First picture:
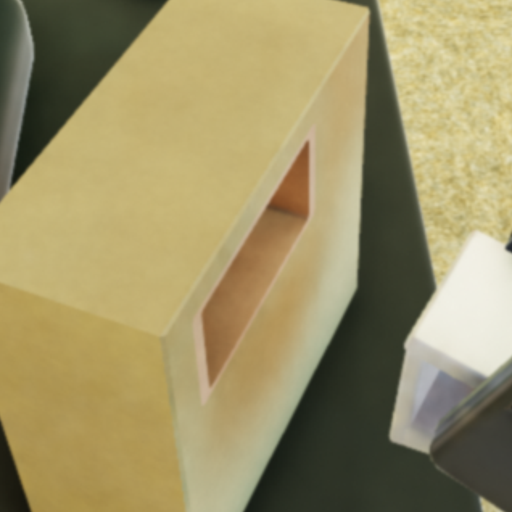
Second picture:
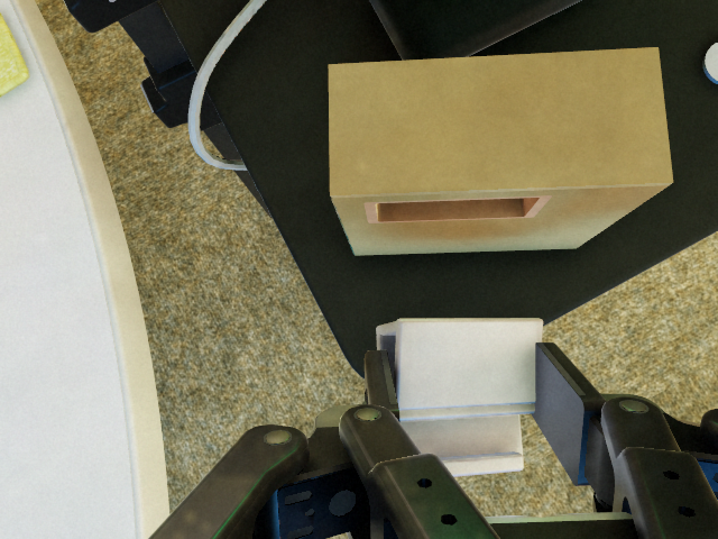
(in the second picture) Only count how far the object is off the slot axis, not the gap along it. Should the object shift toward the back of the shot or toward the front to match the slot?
Toward the front
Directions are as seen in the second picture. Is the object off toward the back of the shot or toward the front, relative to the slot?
Toward the back
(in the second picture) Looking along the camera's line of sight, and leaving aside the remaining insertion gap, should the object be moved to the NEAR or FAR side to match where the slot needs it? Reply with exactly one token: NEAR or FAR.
NEAR
